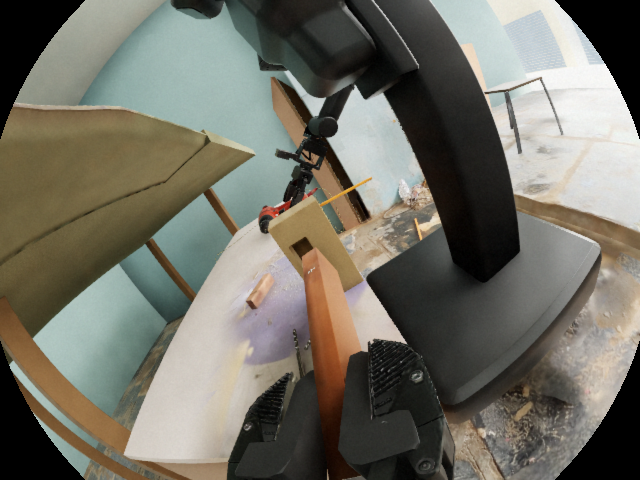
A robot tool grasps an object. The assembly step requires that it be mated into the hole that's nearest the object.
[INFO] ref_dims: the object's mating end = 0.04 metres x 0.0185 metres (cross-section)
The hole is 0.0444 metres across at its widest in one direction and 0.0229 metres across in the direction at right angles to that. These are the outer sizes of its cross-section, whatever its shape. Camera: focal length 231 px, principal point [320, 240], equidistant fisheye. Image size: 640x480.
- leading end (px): [320, 264]
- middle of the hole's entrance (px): [307, 257]
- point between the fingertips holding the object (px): [337, 366]
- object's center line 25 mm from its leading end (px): [323, 278]
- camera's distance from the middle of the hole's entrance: 26.0 cm
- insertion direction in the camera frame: [-0.14, -0.32, 0.94]
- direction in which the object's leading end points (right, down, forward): [-0.11, -0.45, 0.89]
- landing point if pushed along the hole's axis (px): [317, 256]

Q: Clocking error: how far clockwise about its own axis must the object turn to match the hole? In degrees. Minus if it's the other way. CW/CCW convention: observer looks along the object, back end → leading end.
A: 7

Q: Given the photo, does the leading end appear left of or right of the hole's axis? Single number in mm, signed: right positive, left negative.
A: 11

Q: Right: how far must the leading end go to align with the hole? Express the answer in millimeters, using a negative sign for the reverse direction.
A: -11

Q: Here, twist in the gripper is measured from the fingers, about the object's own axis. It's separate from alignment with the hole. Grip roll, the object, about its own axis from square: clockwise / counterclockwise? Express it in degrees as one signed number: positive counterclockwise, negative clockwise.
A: 8

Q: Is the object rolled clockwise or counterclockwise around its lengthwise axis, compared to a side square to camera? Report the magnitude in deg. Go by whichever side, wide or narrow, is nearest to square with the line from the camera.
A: 26 deg counterclockwise

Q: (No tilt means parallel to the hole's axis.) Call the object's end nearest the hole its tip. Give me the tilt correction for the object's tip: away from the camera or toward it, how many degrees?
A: Away from the camera, 7°

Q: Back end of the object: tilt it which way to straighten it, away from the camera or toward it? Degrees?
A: Toward the camera, 7°

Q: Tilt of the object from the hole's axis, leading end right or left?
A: right

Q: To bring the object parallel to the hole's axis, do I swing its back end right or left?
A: right

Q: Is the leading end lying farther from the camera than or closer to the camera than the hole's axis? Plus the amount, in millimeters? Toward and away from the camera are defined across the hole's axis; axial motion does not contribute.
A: 3 mm farther
